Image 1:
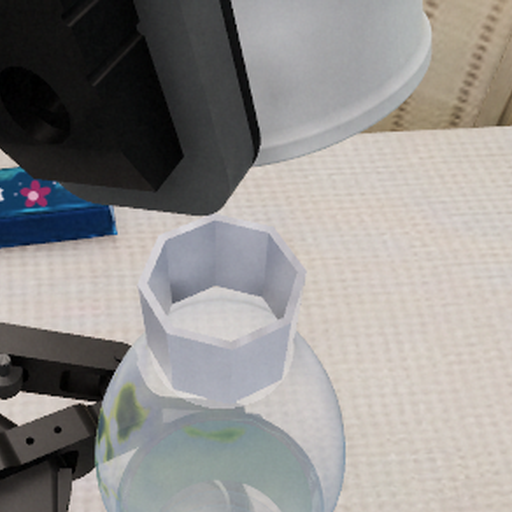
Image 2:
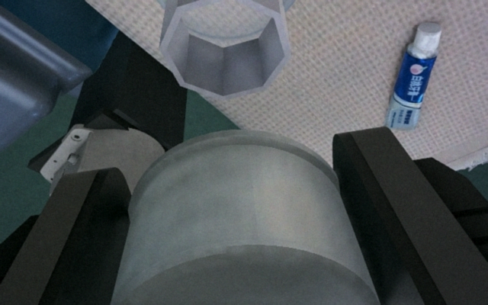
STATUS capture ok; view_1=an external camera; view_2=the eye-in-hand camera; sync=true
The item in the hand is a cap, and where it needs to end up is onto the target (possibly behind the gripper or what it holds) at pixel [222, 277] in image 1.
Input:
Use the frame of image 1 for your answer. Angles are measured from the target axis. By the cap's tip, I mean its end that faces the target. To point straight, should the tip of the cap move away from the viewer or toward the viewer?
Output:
away
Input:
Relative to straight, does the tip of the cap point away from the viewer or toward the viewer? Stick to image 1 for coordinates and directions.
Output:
toward
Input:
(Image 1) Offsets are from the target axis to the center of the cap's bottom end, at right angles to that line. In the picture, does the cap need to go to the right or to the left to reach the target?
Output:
It needs to go to the left.
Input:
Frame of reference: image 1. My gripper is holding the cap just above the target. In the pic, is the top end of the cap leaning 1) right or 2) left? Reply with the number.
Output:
2
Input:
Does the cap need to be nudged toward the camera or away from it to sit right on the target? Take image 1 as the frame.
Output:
Away from it
